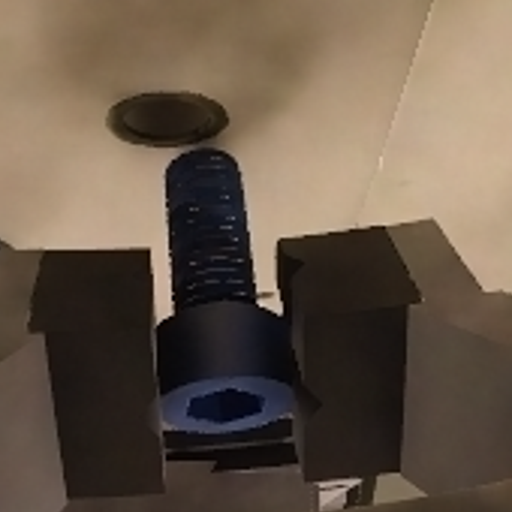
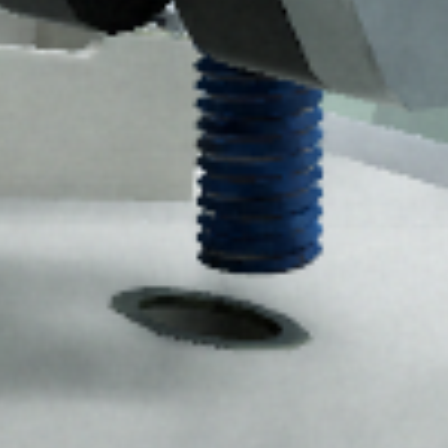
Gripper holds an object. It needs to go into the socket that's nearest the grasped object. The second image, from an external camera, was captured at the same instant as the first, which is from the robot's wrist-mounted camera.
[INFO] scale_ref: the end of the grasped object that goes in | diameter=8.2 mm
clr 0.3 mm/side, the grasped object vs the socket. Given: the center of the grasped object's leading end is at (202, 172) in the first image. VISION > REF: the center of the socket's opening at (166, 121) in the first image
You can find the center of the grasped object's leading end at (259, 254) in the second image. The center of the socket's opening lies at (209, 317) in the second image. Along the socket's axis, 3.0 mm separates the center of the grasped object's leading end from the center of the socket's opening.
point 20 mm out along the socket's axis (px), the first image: (176, 304)
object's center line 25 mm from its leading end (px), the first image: (224, 378)
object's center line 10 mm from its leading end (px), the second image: (258, 105)
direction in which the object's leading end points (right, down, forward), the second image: [0.03, 0.96, 0.28]
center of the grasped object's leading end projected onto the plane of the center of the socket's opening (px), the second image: (251, 298)
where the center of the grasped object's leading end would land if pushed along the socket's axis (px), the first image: (200, 148)
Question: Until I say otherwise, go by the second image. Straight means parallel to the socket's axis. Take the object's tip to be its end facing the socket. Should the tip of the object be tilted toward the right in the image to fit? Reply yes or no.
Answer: no
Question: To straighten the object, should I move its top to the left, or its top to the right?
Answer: Top to the right
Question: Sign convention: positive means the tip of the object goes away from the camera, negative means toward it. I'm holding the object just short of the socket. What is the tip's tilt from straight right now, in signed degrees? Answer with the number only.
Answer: 8
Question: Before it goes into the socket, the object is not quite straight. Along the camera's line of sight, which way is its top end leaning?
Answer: Toward the camera
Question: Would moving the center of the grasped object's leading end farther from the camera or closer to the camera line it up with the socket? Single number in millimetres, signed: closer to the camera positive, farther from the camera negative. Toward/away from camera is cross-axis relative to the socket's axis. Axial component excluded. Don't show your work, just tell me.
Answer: 7
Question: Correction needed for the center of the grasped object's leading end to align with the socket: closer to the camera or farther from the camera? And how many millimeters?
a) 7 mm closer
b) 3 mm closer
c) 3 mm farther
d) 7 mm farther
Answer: a
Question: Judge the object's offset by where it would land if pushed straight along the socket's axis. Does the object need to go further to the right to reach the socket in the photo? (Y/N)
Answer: N
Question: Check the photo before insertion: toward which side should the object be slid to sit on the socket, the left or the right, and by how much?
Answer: The left, 2 mm
